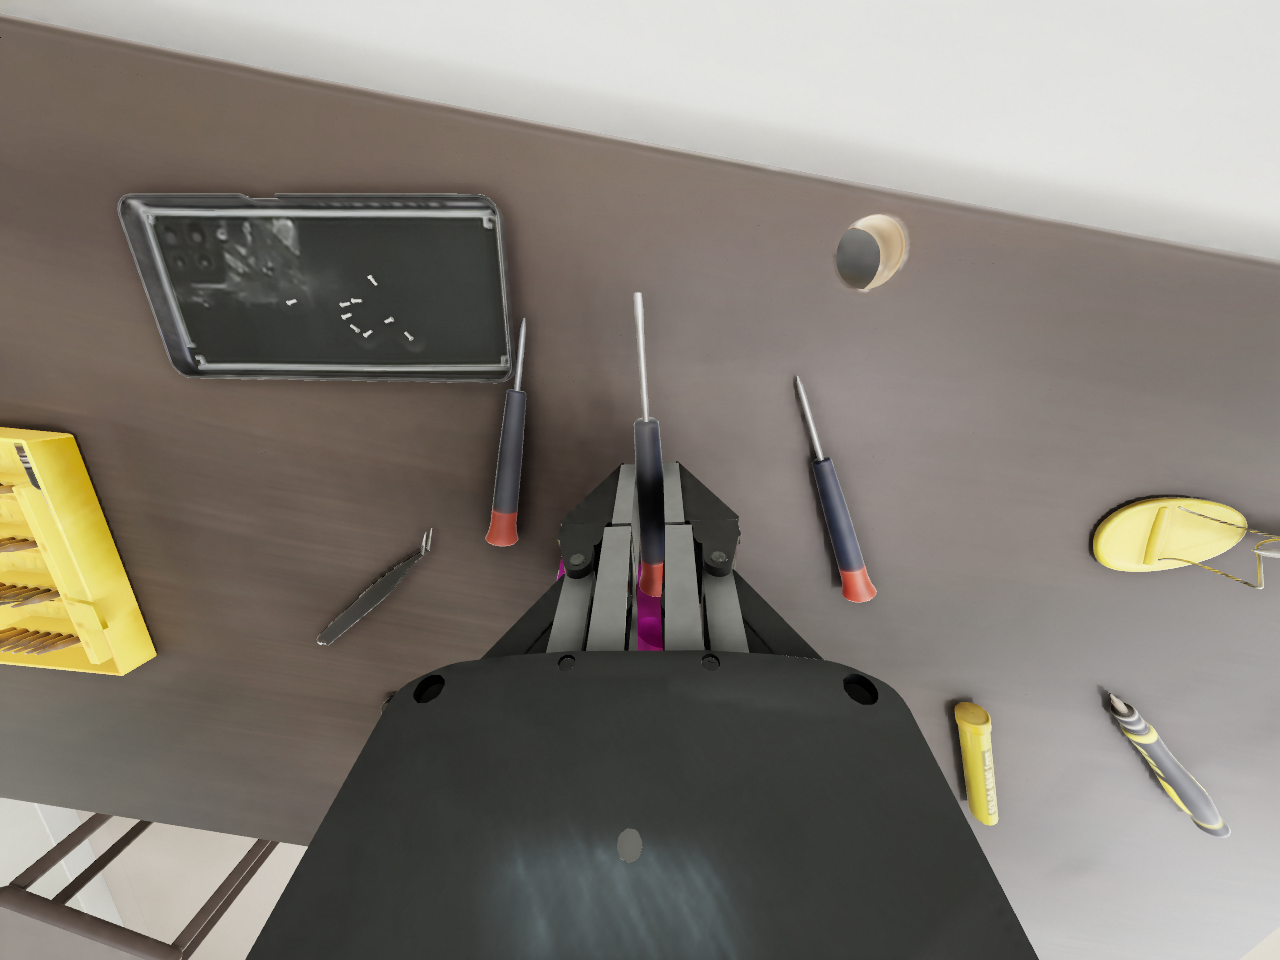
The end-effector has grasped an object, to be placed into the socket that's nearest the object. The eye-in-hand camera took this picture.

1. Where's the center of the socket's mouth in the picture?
(656, 631)

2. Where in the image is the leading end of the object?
(656, 584)

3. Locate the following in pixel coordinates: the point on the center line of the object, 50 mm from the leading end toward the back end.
(650, 492)

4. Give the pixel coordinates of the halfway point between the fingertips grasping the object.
(651, 494)

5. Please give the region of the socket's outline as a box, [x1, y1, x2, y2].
[635, 617, 677, 648]

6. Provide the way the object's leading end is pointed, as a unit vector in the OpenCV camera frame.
[0.07, 0.86, 0.50]

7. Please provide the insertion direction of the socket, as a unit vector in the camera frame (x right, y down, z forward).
[-0.25, 0.92, 0.30]

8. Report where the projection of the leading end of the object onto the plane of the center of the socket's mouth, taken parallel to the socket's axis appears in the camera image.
(650, 603)

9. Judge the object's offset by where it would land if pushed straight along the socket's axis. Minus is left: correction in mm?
6.2 mm

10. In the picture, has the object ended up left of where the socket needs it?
Yes

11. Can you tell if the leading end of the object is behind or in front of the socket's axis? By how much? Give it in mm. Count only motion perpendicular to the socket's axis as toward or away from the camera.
Behind, 17.4 mm

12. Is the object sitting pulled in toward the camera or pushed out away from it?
Pushed out away from the camera, 17.4 mm.

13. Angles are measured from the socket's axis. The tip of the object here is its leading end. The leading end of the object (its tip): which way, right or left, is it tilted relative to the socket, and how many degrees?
Right, 15°

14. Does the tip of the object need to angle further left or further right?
Further left

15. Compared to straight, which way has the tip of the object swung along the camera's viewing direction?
Away from the camera

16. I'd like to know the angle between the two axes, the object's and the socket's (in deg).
22°
